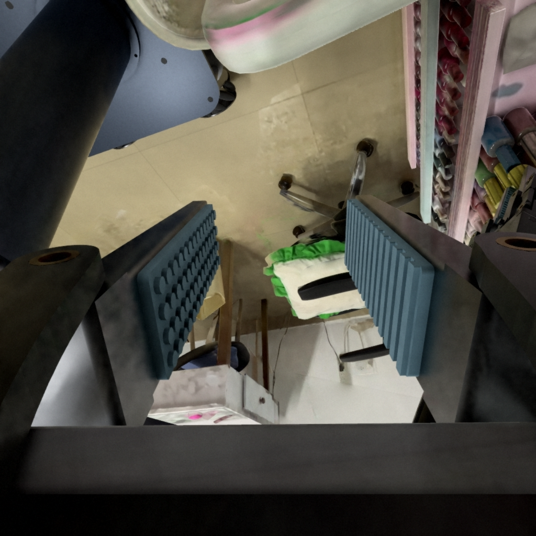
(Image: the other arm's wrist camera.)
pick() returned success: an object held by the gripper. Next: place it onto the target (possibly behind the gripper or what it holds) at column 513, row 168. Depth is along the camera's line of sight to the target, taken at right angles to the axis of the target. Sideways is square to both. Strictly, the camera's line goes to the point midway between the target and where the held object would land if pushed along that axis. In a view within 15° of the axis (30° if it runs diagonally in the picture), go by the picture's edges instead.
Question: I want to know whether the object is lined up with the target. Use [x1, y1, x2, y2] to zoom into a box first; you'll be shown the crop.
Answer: [436, 110, 536, 210]
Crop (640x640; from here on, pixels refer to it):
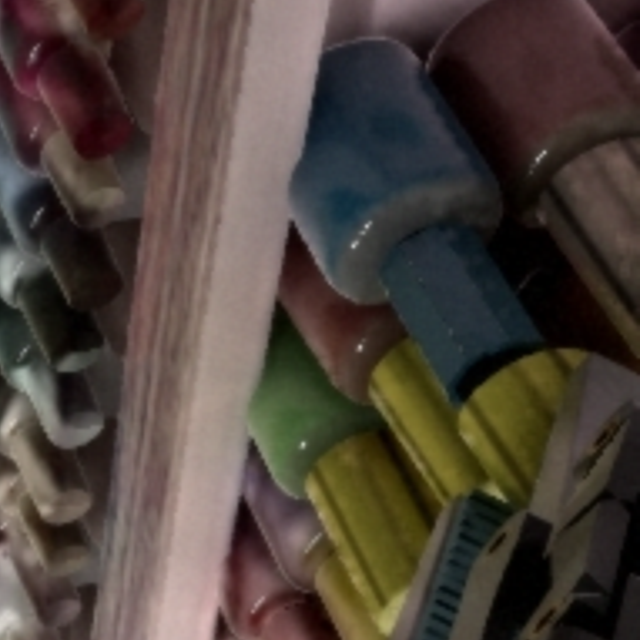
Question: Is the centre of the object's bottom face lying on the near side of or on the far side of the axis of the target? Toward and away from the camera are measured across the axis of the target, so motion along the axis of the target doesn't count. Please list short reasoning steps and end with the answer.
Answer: Leading end at [525, 395], target at [498, 375]
Gap along the axis ≈ 5.0 mm
Pushed straight on, it lands at [513, 376]
Its miss has a component of 7.5 px to the far side
Scale that way ≈ 3.59 px/mm
Offset = 7.5 / 3.59 = 2.1 mm
Answer: Far side
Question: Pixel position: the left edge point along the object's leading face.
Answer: [459, 432]
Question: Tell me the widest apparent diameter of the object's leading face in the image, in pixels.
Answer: 153
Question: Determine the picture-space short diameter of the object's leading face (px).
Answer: 70
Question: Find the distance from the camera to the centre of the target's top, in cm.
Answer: 48.3 cm
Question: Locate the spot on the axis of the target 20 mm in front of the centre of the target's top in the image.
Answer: [546, 455]
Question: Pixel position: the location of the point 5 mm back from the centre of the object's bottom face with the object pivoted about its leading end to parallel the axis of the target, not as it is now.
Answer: [537, 415]
